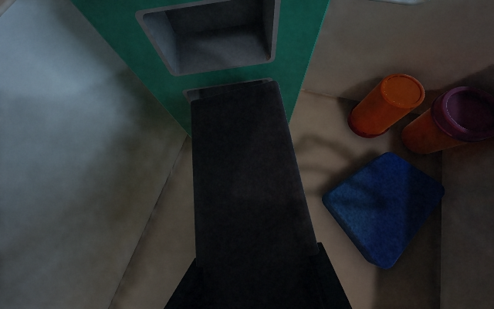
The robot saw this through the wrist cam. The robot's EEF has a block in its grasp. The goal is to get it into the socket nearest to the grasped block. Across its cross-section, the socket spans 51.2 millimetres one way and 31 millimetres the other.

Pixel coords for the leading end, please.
(238, 103)
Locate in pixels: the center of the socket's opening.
(230, 100)
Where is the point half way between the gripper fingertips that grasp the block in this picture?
(260, 268)
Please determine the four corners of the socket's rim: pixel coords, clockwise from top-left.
(185, 91), (269, 79), (267, 107), (200, 117)
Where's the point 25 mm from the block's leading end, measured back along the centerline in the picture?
(243, 141)
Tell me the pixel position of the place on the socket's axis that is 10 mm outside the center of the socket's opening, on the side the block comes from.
(232, 113)
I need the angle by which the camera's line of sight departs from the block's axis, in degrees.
55
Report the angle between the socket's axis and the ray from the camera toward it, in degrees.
55
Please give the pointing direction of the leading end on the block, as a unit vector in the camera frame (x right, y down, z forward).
[-0.13, -0.94, 0.33]
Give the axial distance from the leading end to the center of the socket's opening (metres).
0.011
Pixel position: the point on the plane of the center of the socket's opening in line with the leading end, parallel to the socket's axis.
(236, 88)
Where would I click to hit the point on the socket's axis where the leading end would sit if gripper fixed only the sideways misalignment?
(232, 114)
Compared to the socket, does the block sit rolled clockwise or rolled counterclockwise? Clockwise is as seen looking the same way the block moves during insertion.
counterclockwise
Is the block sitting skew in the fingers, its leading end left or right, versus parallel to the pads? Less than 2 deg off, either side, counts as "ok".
ok
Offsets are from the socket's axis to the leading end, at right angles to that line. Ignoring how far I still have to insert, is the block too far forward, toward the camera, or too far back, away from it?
It's too far forward.
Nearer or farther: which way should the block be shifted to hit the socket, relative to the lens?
Farther
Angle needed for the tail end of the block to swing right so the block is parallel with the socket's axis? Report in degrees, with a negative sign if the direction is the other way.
-1
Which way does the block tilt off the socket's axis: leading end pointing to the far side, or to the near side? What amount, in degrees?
1 deg to the far side
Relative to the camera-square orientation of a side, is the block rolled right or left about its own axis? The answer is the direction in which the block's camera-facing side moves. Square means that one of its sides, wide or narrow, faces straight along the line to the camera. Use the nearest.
left
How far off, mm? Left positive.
-4 mm
